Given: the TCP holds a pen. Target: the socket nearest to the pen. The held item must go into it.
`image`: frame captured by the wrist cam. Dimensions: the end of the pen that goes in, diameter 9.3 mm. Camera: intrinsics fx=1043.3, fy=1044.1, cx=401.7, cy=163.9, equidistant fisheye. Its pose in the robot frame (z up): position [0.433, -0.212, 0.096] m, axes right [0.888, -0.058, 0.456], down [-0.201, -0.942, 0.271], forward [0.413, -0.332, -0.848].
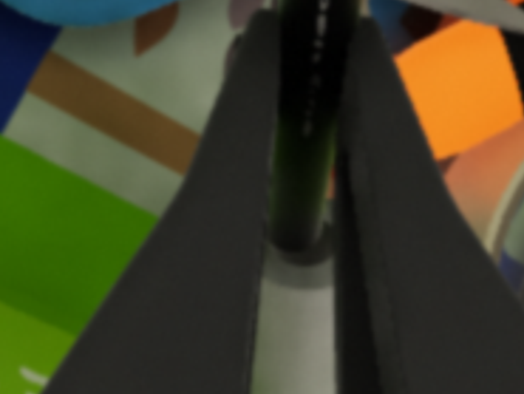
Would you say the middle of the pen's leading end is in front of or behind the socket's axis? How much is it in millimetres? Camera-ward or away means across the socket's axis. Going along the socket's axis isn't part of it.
behind, 0.8 mm
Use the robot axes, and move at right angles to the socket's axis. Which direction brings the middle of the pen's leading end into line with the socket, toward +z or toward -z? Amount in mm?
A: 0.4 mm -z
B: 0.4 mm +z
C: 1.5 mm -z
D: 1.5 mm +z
D
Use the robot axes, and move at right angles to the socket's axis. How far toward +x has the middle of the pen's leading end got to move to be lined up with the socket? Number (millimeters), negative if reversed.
1.4
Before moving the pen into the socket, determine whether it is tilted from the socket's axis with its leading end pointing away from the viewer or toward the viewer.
away
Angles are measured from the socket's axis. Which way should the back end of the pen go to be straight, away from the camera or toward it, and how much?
Away from the camera, 15 degrees.
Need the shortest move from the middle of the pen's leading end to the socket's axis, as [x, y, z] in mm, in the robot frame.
[1.4, -0.8, 1.5]
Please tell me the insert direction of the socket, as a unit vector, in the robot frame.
[0.00, -0.88, -0.47]
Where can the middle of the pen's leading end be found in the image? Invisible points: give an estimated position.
[291, 228]
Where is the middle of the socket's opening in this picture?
[302, 239]
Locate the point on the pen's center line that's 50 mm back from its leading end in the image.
[315, 33]
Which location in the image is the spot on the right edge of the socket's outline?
[337, 243]
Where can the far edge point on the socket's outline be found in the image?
[305, 213]
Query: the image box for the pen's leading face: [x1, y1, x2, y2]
[261, 201, 321, 255]
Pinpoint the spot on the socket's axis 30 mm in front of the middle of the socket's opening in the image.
[323, 96]
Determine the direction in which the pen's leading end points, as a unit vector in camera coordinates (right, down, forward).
[-0.15, 0.51, 0.85]
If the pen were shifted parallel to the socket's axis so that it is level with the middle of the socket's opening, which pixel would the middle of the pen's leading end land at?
[290, 233]
